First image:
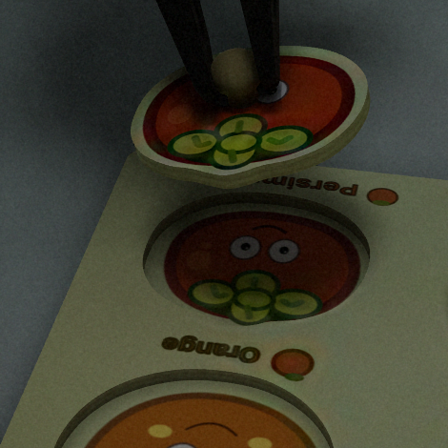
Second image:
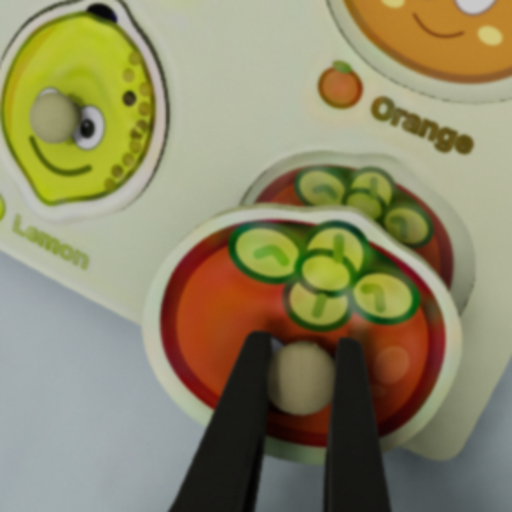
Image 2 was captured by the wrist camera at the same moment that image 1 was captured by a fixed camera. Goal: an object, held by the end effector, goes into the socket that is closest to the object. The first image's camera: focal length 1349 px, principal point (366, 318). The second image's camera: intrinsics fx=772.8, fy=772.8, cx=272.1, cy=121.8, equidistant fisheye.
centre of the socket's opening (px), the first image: (256, 254)
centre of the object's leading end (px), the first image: (252, 119)
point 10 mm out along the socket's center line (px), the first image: (255, 222)
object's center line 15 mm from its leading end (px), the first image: (237, 63)
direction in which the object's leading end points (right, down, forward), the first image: [0.16, 0.70, 0.69]
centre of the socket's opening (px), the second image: (348, 262)
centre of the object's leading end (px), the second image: (301, 333)
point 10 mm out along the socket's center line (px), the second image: (339, 275)
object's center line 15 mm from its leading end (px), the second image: (295, 372)
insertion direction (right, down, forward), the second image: [0.28, -0.09, 0.96]
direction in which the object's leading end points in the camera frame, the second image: [0.10, -0.14, 0.99]
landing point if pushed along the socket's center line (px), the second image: (345, 271)
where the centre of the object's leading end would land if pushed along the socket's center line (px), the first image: (258, 248)
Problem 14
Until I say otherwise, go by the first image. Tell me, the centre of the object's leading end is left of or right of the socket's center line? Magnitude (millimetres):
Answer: 0 mm
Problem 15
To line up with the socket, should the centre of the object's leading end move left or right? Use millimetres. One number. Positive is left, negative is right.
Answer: 0
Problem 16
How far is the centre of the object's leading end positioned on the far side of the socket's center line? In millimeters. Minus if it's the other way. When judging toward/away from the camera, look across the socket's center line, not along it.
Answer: 2
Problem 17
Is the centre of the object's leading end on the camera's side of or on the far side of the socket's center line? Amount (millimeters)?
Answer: far side, 2 mm
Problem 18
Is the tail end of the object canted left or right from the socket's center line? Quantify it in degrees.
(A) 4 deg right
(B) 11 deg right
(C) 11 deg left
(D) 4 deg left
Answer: C
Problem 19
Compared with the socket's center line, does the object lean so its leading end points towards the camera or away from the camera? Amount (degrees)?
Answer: towards, 1 deg
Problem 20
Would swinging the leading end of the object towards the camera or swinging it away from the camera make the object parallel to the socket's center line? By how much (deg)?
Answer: away, 1 deg
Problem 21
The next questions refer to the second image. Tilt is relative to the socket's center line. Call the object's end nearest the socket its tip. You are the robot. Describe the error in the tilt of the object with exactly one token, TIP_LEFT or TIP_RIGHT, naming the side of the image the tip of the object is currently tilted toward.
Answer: TIP_LEFT
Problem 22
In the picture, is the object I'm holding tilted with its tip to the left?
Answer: Yes
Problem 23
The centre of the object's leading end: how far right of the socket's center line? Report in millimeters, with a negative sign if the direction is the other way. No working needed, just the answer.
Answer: -1
